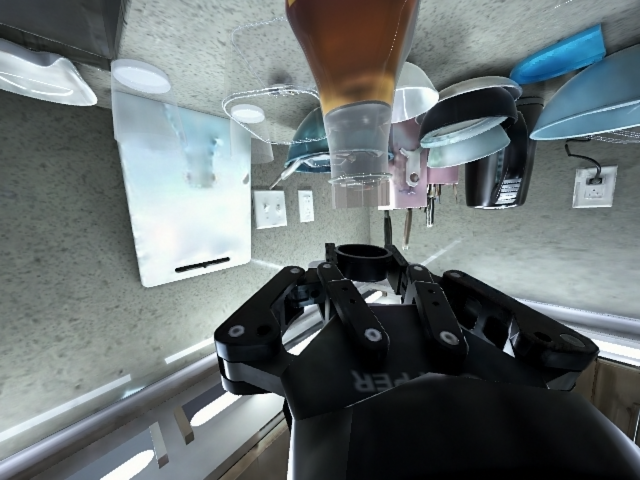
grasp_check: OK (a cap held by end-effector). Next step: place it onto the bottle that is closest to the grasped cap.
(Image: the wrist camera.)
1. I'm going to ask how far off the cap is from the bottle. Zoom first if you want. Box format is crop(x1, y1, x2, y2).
crop(290, 180, 410, 300)
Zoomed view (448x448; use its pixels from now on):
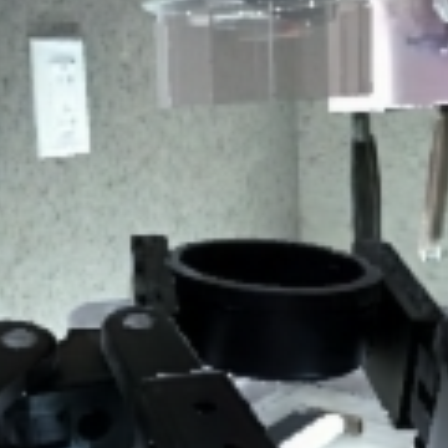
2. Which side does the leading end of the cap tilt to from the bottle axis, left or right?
right
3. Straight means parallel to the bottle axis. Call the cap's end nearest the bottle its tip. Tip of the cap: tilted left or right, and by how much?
Right by 5°
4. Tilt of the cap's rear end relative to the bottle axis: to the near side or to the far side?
far side
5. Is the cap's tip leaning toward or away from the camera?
It's leaning toward the camera.
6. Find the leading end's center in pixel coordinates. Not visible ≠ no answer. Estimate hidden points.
(270, 261)
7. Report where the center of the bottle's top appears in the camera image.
(264, 101)
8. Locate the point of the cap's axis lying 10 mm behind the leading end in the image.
(267, 310)
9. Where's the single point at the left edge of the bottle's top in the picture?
(161, 107)
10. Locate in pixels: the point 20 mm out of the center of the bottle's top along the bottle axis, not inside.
(268, 217)
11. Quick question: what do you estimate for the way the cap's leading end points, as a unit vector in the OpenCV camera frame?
[0.02, -0.98, -0.21]
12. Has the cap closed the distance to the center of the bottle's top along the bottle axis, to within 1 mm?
no
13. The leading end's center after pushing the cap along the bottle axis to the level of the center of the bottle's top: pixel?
(265, 100)
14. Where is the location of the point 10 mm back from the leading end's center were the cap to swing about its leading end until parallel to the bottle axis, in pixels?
(272, 311)
